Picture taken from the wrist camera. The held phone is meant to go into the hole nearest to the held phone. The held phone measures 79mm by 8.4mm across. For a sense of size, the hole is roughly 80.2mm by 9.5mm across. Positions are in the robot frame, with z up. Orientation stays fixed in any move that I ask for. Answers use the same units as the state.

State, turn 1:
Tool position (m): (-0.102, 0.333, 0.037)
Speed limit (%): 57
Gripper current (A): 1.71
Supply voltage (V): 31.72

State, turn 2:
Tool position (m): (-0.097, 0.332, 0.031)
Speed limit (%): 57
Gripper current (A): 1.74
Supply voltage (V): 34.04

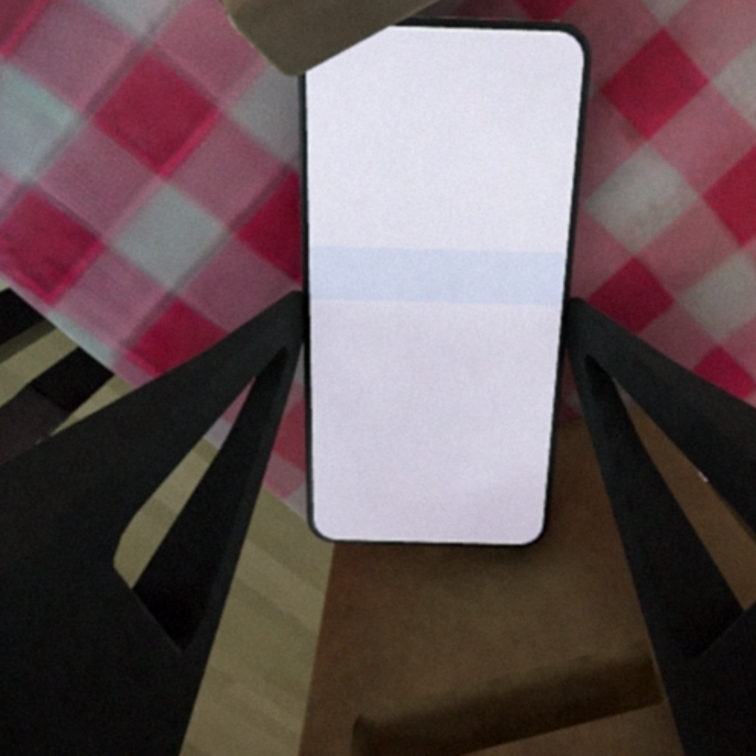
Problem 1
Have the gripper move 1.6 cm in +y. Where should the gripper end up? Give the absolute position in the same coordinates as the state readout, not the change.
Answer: (-0.097, 0.348, 0.031)
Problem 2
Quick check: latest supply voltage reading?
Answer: 34.04 V
